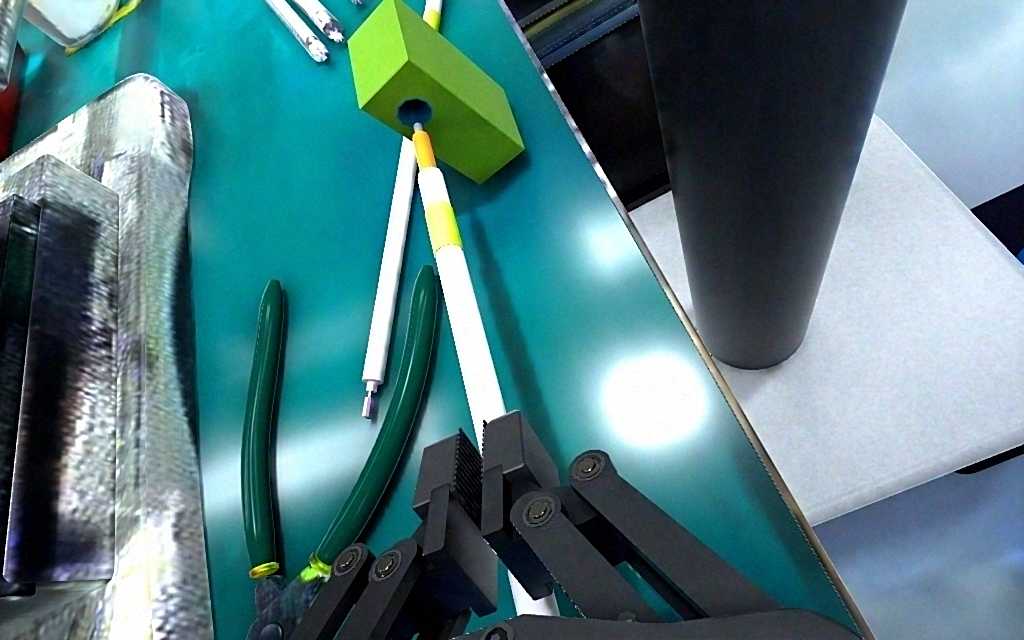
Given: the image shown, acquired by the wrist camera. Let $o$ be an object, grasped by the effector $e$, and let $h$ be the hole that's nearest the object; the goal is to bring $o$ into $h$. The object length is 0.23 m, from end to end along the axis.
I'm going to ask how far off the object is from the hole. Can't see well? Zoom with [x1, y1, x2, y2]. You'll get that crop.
[370, 70, 480, 180]
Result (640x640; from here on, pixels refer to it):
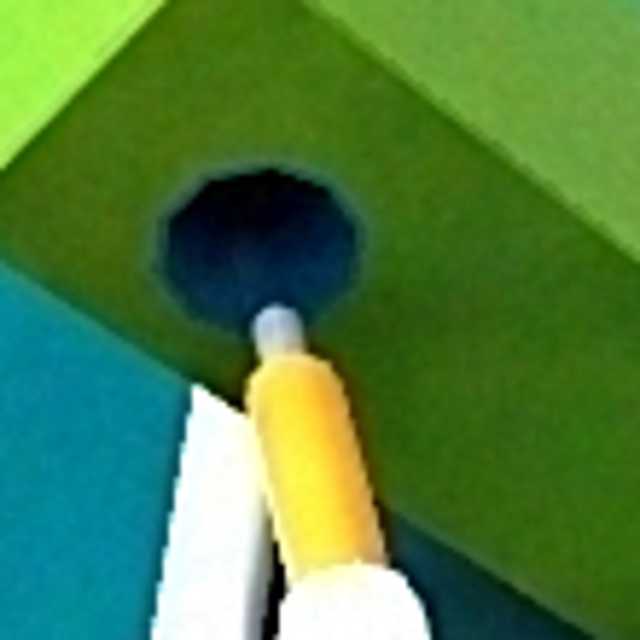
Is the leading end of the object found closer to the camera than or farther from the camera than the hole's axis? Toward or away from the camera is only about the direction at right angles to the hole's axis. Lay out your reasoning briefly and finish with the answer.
Leading end at (276, 322), hole at (260, 250)
Gap along the axis ≈ 1.5 mm
Pushed straight in, it lands at (271, 304)
Its miss has a component of 55.0 px farther from the camera
Scale that way ≈ 14.31 px/mm
Offset = 55.0 / 14.31 = 3.8 mm
Final answer: farther
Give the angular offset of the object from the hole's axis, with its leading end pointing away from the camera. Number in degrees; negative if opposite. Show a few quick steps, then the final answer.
If it were straight, the object would be seen about 42° from end-on
It's seen about 36° from end-on
Its rear end leans 42 - 36 = 6° closer to the camera, so its leading end points farther from the camera
Final answer: 6
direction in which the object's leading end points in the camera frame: [-0.24, -0.81, 0.54]
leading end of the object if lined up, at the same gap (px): (264, 268)
